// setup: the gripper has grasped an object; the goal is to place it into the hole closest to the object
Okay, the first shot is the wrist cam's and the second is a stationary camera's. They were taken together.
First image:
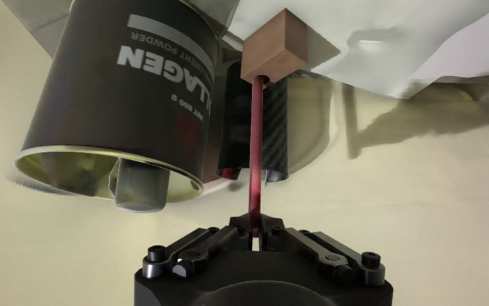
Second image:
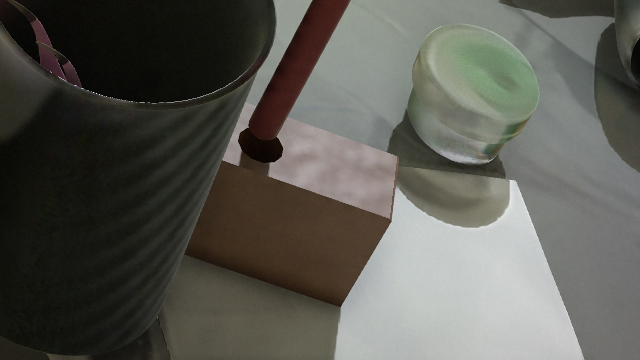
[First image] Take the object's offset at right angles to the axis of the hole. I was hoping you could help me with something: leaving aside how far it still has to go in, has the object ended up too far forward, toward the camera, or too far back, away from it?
forward

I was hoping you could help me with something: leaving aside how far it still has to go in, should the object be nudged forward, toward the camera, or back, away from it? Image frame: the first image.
back

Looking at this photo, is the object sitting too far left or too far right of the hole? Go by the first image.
It's sitting too far left.
